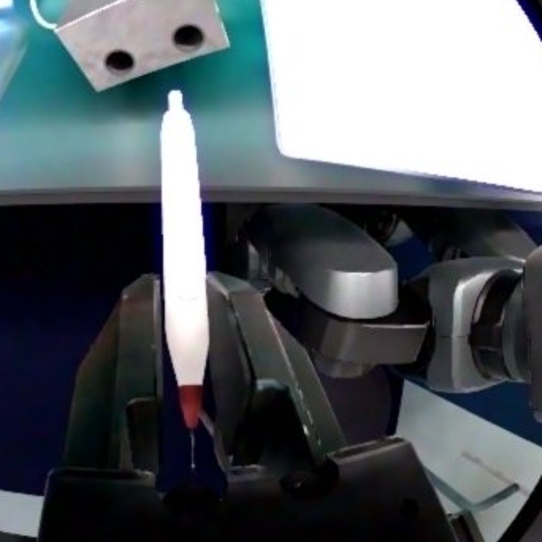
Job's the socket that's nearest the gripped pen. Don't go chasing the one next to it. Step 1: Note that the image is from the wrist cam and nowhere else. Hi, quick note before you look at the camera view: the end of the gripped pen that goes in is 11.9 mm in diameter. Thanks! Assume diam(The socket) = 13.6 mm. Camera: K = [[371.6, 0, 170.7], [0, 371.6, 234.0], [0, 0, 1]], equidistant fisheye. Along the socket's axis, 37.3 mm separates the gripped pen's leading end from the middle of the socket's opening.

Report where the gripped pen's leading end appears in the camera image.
[175, 95]
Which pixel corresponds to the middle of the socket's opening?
[188, 38]
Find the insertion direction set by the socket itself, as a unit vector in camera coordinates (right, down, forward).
[-0.03, -0.86, 0.51]
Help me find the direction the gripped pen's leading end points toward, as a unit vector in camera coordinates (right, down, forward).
[-0.03, -0.88, 0.48]
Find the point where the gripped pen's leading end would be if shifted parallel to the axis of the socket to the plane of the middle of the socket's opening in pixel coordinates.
[172, 48]
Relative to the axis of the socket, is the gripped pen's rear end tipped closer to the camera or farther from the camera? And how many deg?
Farther, 2.3 deg
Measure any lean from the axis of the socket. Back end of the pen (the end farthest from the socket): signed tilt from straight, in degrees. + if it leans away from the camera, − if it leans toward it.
2.3°
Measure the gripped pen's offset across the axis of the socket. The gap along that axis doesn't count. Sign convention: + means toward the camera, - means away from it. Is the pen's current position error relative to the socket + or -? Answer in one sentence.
The error is -.
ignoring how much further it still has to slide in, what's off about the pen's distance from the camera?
it's too far
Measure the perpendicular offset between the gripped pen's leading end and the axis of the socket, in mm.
9.7 mm
